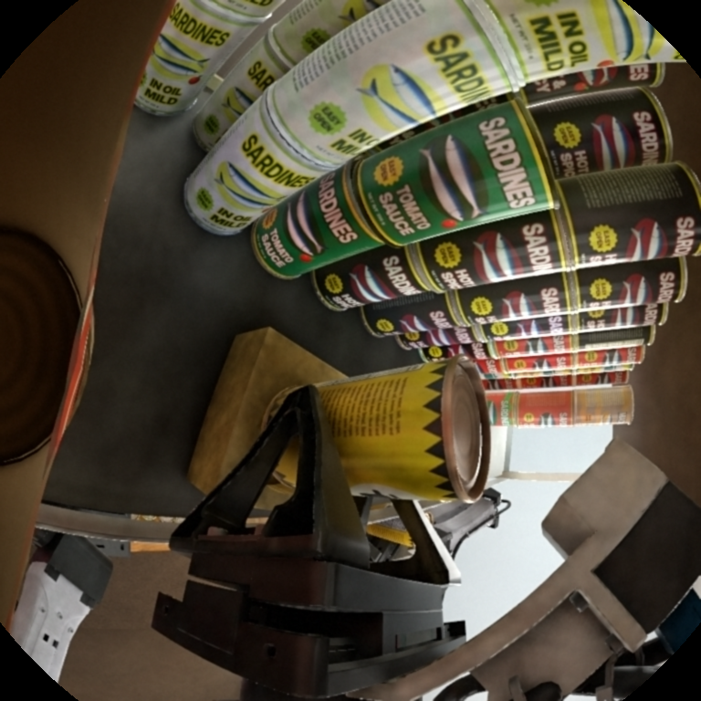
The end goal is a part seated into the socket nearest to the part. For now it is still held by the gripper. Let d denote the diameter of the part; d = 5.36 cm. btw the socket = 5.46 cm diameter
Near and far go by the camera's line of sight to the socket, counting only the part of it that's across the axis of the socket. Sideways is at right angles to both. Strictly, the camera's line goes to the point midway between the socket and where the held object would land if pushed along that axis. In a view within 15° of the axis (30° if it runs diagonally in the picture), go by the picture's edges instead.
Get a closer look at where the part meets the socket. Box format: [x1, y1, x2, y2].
[170, 220, 590, 640]
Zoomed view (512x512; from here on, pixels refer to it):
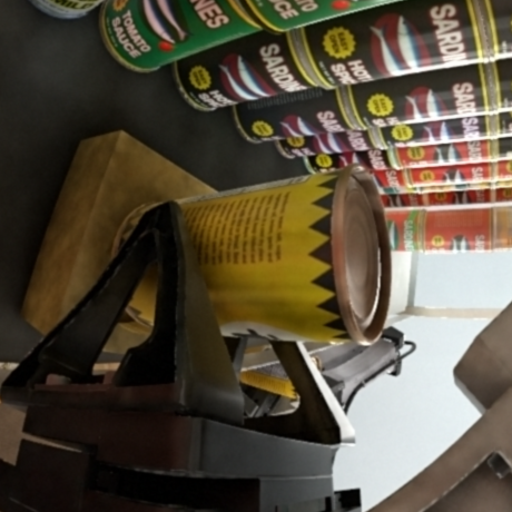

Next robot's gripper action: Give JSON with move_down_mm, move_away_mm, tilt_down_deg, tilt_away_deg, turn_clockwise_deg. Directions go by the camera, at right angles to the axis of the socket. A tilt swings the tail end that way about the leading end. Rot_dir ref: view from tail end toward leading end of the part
{"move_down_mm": 5.1, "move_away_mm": 4.0, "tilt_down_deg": 8, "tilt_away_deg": -1, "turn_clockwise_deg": 0}

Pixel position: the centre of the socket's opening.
(153, 275)

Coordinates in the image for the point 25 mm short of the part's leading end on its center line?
(207, 264)

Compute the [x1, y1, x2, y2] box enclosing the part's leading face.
[109, 202, 203, 327]

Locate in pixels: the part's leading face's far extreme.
(203, 274)

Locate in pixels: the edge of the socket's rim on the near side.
(102, 264)

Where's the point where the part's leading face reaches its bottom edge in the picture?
(156, 328)

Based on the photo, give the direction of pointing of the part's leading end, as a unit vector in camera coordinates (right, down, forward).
[-0.79, 0.20, 0.58]

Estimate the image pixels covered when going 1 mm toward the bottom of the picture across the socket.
2.2

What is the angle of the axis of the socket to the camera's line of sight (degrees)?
40

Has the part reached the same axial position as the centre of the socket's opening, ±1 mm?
no

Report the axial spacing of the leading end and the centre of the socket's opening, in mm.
9.3

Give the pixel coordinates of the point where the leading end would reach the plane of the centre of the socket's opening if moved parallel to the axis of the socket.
(148, 262)

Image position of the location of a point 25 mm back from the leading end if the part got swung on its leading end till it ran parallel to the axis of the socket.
(205, 273)

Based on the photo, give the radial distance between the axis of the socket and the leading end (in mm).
6.5
